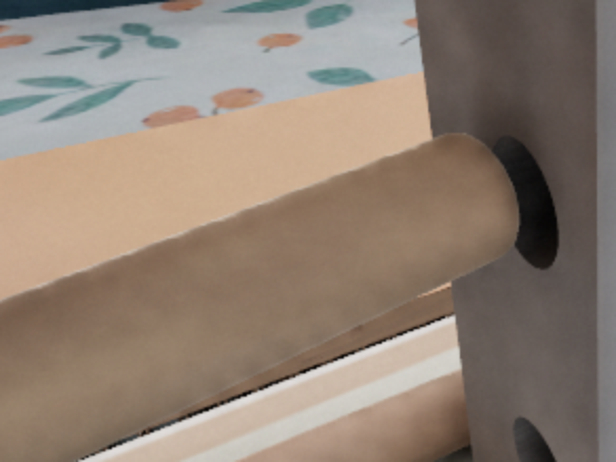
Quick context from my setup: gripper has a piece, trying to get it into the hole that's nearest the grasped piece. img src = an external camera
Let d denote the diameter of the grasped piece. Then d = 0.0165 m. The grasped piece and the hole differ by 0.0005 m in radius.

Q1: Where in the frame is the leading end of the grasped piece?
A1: (500, 184)
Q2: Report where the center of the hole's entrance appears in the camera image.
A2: (522, 203)
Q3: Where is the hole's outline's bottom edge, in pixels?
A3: (543, 269)
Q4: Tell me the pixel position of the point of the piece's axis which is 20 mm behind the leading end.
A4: (352, 247)
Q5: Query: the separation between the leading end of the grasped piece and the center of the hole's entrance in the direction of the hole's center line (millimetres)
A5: 2
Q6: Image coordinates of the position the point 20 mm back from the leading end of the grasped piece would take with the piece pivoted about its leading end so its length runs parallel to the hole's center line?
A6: (343, 231)
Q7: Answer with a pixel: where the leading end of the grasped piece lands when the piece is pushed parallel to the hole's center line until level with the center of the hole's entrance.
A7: (512, 181)
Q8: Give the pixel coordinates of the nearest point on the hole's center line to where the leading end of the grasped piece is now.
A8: (510, 207)
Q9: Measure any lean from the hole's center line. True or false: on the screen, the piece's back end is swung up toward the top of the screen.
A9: False
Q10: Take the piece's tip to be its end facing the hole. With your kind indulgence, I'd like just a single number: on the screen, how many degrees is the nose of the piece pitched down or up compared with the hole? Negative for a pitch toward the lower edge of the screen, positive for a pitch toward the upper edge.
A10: +6°
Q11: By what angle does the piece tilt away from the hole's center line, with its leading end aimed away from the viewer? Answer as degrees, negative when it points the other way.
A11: 2
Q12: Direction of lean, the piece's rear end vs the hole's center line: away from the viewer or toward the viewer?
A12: toward
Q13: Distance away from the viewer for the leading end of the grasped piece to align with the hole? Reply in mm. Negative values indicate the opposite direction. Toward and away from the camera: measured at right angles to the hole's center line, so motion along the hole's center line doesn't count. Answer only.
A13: -1
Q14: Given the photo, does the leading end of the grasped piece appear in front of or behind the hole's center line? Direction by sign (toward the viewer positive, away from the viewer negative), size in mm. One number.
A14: -1
